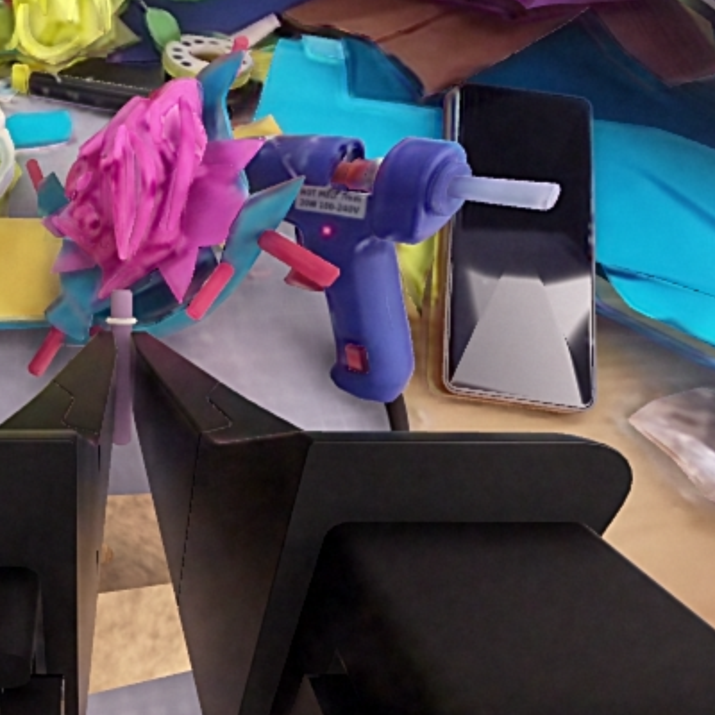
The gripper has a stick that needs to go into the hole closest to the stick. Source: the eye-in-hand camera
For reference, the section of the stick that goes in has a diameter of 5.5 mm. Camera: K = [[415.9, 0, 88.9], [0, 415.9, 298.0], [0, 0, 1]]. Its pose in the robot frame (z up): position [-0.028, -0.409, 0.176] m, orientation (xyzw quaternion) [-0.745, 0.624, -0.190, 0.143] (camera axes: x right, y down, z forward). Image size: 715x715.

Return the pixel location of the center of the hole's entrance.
[100, 552]
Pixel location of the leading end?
[120, 442]
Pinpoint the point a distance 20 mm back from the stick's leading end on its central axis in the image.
[121, 366]
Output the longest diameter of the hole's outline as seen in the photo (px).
28
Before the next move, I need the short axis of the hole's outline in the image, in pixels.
20
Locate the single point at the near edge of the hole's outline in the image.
[98, 562]
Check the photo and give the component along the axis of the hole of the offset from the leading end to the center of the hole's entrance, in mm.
27
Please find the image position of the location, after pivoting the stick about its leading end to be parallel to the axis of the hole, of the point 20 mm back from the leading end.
[135, 369]
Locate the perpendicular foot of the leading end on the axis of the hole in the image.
[120, 453]
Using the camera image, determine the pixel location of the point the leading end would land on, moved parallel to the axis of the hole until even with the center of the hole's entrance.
[101, 536]
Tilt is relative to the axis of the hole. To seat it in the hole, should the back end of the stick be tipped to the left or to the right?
right
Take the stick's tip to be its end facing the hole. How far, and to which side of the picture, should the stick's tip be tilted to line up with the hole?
11° to the left
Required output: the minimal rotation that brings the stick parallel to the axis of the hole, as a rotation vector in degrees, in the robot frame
[6, -6, -8]
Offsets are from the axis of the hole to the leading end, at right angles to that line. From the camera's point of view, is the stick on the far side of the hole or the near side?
The far side
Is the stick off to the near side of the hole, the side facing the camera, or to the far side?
far
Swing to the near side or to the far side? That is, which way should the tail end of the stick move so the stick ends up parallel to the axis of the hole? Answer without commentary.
Near side
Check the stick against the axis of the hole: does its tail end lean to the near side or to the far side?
Far side
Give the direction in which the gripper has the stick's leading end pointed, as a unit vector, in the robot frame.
[-0.86, -0.18, -0.47]
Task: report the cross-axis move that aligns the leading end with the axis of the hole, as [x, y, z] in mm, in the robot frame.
[-3.4, 0.5, 4.9]
